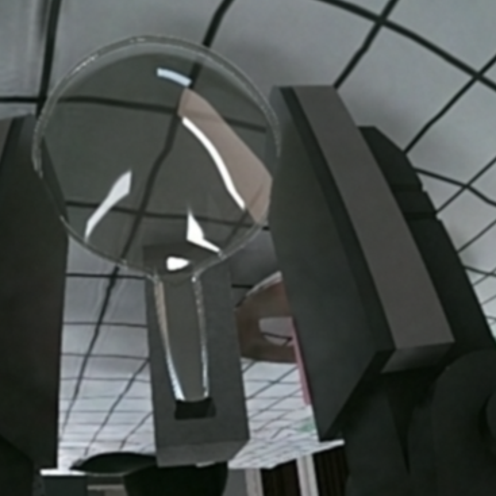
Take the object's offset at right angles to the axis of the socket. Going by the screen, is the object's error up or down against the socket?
The error is up on the screen.
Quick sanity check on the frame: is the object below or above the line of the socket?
Above
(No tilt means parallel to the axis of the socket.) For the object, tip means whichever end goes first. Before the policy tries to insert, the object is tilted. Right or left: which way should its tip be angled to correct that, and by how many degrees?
Left, 4.8 degrees
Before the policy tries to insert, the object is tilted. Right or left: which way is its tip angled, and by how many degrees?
Right, 4.8 degrees
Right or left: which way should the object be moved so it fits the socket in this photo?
right
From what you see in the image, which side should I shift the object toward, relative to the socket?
The right
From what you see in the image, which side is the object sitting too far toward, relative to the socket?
The left
